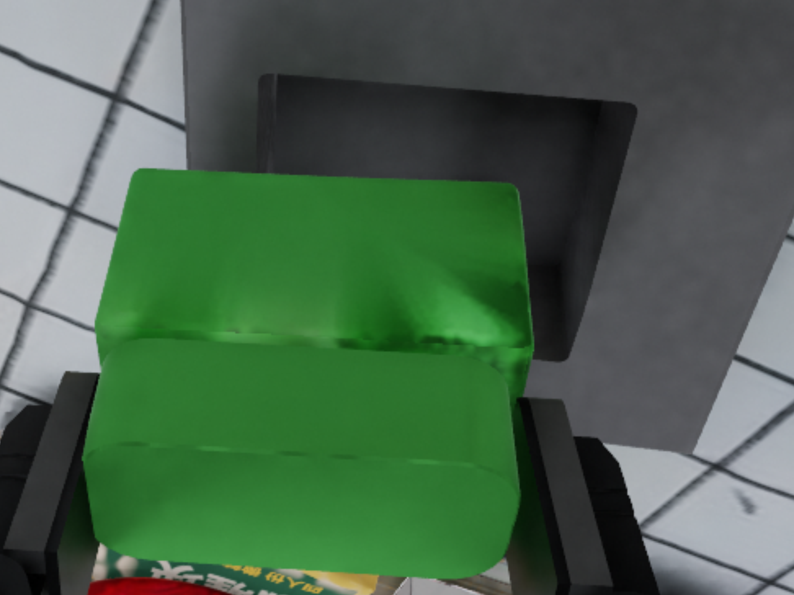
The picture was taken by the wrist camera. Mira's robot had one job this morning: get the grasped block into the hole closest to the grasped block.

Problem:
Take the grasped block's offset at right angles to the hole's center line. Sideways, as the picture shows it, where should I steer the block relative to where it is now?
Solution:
Further right
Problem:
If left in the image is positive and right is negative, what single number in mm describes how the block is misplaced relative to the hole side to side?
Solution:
+18.8 mm
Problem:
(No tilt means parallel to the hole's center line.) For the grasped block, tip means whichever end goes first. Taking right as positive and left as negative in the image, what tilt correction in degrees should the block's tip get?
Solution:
4°
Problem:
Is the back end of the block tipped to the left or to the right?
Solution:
right
